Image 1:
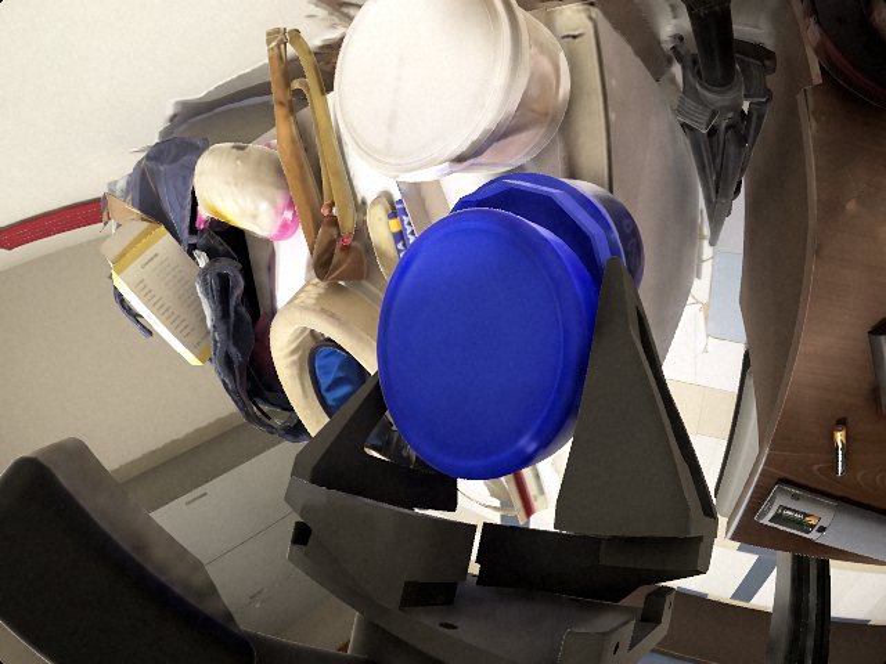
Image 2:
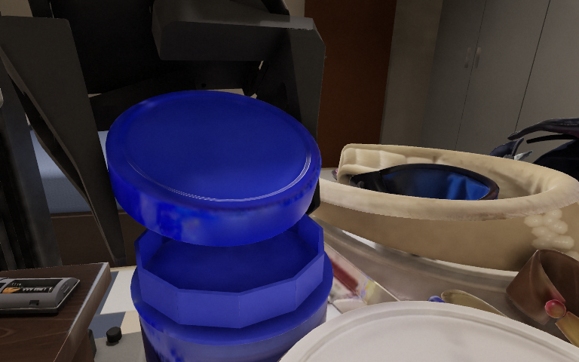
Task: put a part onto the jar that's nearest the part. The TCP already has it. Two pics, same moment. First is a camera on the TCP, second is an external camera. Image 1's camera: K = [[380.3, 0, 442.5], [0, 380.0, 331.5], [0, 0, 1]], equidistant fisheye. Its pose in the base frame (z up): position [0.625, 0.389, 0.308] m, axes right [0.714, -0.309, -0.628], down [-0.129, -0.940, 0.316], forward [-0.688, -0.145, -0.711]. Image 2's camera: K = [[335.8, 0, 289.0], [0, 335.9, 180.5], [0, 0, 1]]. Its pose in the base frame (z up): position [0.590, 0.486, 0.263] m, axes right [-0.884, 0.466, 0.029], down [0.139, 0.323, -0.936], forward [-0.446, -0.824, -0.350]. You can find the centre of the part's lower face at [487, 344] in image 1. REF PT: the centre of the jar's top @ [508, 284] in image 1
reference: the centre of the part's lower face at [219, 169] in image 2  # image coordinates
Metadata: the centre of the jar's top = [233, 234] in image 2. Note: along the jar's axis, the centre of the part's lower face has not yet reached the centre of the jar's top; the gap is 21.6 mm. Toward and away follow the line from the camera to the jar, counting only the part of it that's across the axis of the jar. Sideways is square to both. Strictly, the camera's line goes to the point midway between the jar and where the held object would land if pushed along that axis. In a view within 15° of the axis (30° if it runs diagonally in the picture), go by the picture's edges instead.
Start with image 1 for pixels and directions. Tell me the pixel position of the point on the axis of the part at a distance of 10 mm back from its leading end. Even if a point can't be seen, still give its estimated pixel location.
[464, 344]
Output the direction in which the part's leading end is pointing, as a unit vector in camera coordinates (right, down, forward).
[0.71, 0.04, 0.71]
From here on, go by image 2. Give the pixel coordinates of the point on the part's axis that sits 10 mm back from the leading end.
[221, 147]
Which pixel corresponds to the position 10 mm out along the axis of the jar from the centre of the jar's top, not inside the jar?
[233, 210]
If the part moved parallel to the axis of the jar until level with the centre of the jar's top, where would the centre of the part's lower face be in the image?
[221, 219]
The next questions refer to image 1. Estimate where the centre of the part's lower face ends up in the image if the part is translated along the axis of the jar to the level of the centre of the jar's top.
[520, 323]
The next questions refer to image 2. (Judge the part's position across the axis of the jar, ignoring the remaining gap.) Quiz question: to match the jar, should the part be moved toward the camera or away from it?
Toward it
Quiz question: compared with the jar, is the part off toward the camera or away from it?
Away from it
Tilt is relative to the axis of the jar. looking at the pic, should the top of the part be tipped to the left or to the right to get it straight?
left
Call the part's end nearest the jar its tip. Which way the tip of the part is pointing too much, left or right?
It points too much to the left.
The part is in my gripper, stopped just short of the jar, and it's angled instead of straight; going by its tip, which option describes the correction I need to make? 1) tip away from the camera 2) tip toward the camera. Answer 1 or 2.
2
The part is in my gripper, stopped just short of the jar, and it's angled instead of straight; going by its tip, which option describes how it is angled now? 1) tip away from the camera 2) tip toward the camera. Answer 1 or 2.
1
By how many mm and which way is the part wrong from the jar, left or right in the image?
4.4 mm left
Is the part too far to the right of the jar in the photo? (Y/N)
N
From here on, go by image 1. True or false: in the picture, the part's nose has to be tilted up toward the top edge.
True
